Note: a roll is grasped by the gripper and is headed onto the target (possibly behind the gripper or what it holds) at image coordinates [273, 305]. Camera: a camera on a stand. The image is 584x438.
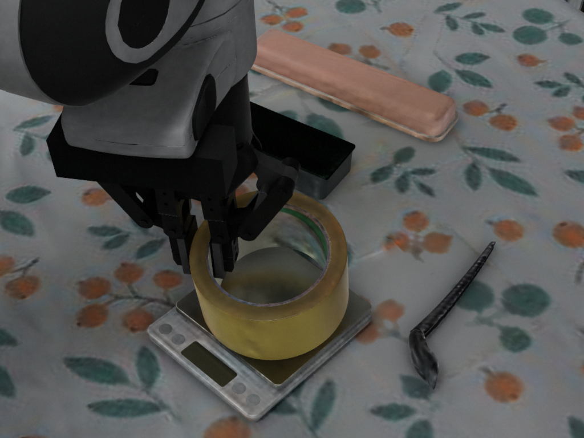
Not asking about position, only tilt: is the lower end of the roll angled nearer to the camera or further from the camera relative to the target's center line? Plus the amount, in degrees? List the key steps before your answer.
If it were straight, the roll would be seen about 41° from end-on
It's seen about 31° from end-on
Its rear end leans 41 - 31 = 10° nearer to the camera, so its lower end points further from the camera
=> Further, 10°
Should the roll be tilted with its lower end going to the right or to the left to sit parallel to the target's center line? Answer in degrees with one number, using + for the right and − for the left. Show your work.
Lower end at [274, 293]
50 mm back along its center line: [268, 253]
If it were straight, that would be at [276, 242]
The difference has a component of 7.7 px to the left
At about 1.54 px/mm, that's 7.7 / 1.54 = 5.0 mm
Its rear end leans asin(5.0 / 50) = 6° that way, so its lower end points to the right
=> -6
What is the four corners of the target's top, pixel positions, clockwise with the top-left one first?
[171, 304], [270, 233], [374, 305], [277, 388]
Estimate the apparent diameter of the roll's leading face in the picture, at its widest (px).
148 px
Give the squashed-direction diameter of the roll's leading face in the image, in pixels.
127 px
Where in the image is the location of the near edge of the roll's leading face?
[273, 360]
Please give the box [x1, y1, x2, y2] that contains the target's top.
[171, 233, 374, 388]
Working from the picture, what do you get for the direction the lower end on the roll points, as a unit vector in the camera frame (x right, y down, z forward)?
[0.06, 0.58, 0.81]
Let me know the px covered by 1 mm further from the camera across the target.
1.1
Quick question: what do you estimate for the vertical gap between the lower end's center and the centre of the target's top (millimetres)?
11.3 mm
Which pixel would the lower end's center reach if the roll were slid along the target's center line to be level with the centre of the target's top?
[274, 304]
